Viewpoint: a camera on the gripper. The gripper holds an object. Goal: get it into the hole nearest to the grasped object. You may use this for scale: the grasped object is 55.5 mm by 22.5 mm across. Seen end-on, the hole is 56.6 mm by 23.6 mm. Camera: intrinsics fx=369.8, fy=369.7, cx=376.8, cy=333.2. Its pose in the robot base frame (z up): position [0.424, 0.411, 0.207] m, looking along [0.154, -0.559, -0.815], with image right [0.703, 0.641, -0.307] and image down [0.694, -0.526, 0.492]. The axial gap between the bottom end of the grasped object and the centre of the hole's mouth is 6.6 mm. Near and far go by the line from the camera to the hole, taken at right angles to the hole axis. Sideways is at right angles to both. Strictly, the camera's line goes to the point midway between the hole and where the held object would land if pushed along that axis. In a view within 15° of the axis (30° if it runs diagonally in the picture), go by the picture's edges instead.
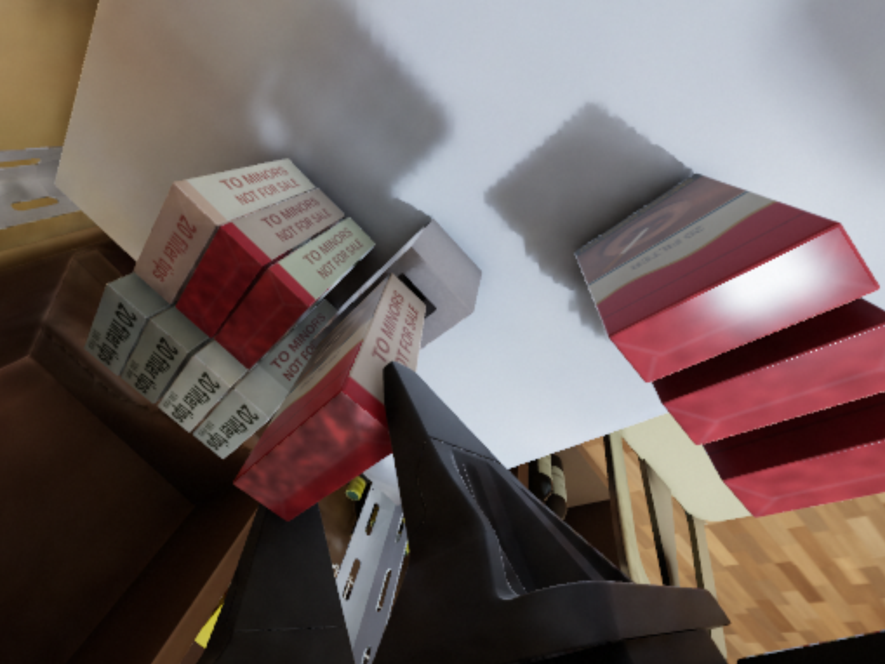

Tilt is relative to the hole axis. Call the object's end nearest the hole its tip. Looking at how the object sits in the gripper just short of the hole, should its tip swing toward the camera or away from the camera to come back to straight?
Its tip should swing 6° toward the camera.

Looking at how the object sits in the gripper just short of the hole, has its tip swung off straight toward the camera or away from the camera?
Its tip has swung 6° away from the camera.

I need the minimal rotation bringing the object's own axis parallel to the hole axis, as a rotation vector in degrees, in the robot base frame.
[7, -4, 0]

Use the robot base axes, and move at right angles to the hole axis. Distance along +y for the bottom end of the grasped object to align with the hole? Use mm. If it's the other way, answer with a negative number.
+0.7

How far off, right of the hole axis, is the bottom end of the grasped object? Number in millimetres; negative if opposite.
-4.0

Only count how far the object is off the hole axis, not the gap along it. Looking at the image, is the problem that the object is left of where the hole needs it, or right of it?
It's left of it.

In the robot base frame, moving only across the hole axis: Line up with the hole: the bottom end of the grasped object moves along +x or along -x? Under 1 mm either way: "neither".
+x

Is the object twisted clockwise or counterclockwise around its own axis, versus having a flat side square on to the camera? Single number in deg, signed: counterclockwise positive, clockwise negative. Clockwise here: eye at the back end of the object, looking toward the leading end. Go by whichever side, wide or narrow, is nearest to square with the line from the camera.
-22

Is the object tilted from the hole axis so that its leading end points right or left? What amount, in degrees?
Left, 6°

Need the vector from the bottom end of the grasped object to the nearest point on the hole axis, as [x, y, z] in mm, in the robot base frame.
[4.0, 0.7, 0.0]
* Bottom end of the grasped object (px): (369, 325)
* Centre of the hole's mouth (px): (380, 324)
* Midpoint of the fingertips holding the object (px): (339, 419)
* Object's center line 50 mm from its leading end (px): (343, 387)
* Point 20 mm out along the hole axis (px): (367, 344)
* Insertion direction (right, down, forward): [0.31, -0.49, 0.81]
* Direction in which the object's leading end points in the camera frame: [0.17, -0.47, 0.86]
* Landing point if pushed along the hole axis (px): (373, 319)
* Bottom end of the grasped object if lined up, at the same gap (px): (376, 330)
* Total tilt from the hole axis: 8°
